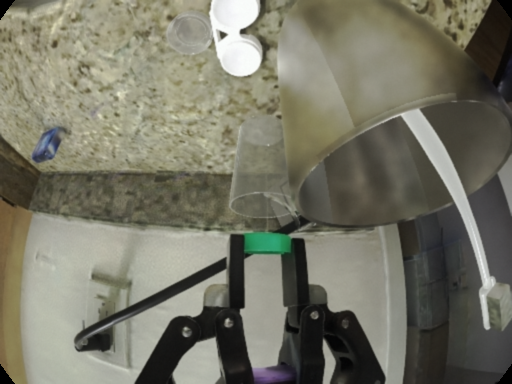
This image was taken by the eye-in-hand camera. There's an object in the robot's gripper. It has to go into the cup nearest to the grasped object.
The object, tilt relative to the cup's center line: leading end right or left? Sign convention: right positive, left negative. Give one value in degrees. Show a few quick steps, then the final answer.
Leading end at x=264, y=236
10 mm back along its center line: x=263, y=253
If it were straight, that would be at x=264, y=253
The difference has a component of 0.6 px left
At about 1.79 px/mm, that's 0.6 / 1.79 = 0.3 mm
Its tail end leans asin(0.3 / 10) = 2° that way, so its leading end points right
Answer: 2

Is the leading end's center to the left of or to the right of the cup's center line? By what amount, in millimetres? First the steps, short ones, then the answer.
Leading end at x=264, y=236, cup at x=264, y=207
Gap along the axis ≈ 30.0 mm
Pushed straight in, it lands at x=264, y=189
Its miss has a component of 0.4 px right
Scale that way ≈ 1.45 px/mm
Offset = 0.4 / 1.45 = 0.3 mm
Answer: right, 0.3 mm

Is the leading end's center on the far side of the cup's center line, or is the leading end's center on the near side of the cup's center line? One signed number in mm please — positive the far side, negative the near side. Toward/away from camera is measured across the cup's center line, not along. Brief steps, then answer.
Leading end at x=264, y=236, cup at x=264, y=207
Gap along the axis ≈ 30.0 mm
Pushed straight in, it lands at x=264, y=189
Its miss has a component of 17.9 px to the near side
Scale that way ≈ 0.58 px/mm
Offset = 17.9 / 0.58 = 30.9 mm
Answer: -30.9

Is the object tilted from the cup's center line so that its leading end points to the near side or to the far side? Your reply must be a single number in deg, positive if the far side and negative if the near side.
-5

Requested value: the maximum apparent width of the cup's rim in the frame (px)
66 px

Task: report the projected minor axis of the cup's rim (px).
24 px

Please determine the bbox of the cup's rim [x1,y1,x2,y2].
[230, 193, 297, 217]

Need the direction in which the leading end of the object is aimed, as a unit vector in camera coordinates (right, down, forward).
[0.04, -0.94, 0.35]

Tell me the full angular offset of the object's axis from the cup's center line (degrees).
5°
